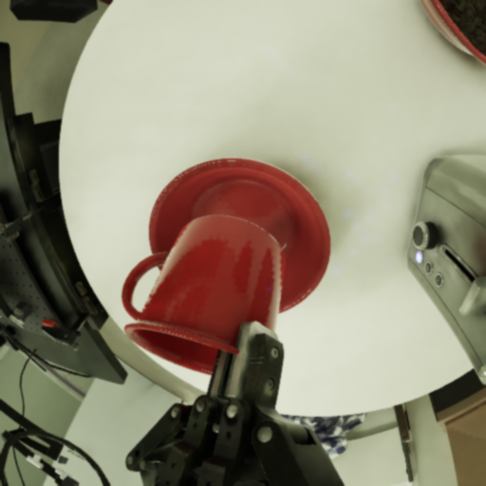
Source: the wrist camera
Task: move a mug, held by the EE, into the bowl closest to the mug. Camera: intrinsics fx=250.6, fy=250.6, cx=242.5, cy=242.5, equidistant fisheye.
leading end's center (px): (231, 253)
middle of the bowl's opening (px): (235, 254)
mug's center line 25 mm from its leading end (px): (222, 281)
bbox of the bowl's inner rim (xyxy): [153, 165, 326, 316]
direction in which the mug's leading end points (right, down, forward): [0.21, -0.75, 0.63]
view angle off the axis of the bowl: 34°
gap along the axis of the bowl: 26.5 mm
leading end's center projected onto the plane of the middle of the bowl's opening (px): (236, 236)
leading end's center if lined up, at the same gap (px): (229, 272)

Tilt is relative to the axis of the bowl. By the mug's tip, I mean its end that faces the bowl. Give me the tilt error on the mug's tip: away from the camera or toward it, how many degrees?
Toward the camera, 20°

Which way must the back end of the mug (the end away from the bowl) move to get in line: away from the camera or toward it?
Toward it

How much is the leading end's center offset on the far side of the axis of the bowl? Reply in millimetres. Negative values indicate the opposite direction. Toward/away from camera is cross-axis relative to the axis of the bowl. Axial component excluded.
-17.6

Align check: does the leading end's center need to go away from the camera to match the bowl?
yes
